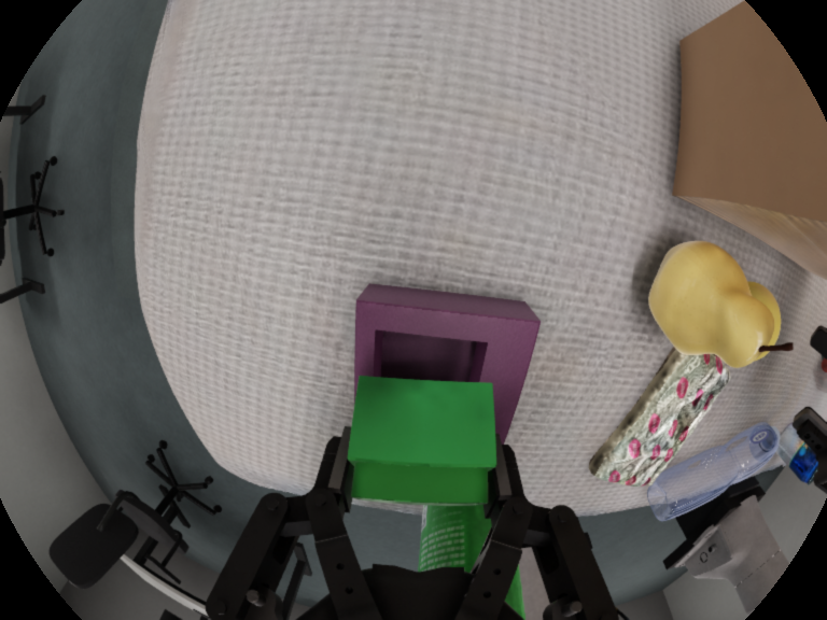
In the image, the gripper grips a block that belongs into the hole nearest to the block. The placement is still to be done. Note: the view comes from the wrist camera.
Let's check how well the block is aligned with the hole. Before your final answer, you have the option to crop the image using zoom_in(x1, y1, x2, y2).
zoom_in(340, 260, 590, 510)
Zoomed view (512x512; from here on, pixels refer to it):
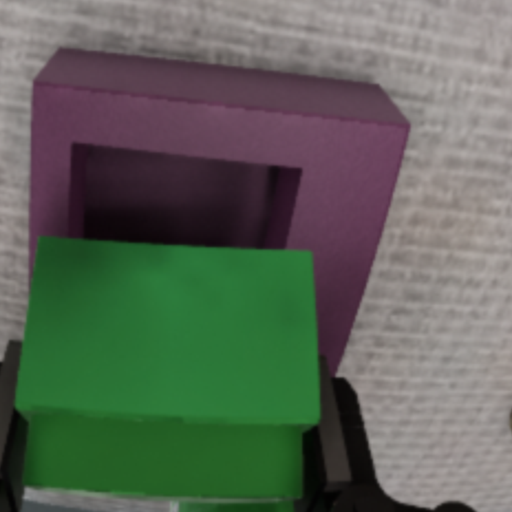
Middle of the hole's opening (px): (175, 250)
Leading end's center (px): (169, 292)
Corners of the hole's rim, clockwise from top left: (71, 141), (302, 168), (263, 338), (64, 316)
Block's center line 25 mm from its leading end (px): (164, 386)
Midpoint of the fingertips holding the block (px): (164, 380)
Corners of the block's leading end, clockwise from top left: (38, 235), (312, 250), (264, 329), (62, 318)
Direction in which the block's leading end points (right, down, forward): [0.06, -0.79, 0.61]
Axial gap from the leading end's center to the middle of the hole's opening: 20.6 mm
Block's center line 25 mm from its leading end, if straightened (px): (163, 357)
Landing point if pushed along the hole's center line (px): (173, 249)
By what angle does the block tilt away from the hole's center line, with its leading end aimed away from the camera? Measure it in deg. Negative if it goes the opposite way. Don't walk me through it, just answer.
-32
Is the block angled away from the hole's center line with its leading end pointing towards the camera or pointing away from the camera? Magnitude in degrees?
32° towards
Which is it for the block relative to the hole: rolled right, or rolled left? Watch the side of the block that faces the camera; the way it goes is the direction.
Left
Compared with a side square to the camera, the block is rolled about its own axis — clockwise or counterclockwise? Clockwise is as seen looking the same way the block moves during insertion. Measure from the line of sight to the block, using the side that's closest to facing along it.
Clockwise
